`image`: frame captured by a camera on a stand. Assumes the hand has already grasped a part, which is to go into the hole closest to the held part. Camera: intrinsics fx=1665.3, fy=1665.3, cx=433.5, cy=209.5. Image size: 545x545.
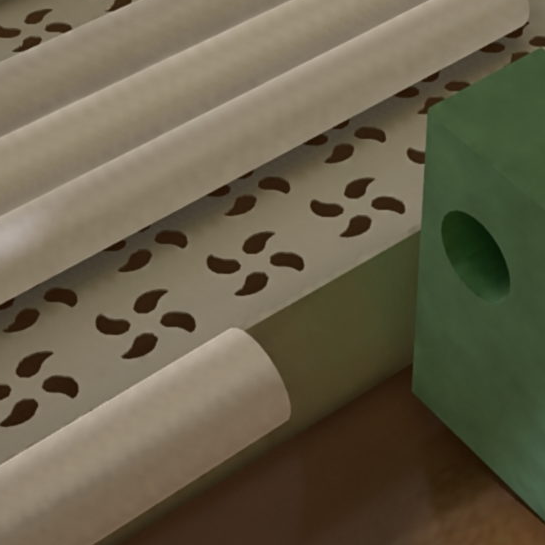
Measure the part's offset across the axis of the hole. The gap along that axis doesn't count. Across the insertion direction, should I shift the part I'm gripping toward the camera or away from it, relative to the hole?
I should shift it away from the camera.
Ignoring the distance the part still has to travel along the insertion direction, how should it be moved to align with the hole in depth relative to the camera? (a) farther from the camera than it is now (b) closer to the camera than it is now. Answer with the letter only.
a
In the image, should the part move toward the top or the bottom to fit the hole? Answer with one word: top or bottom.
bottom
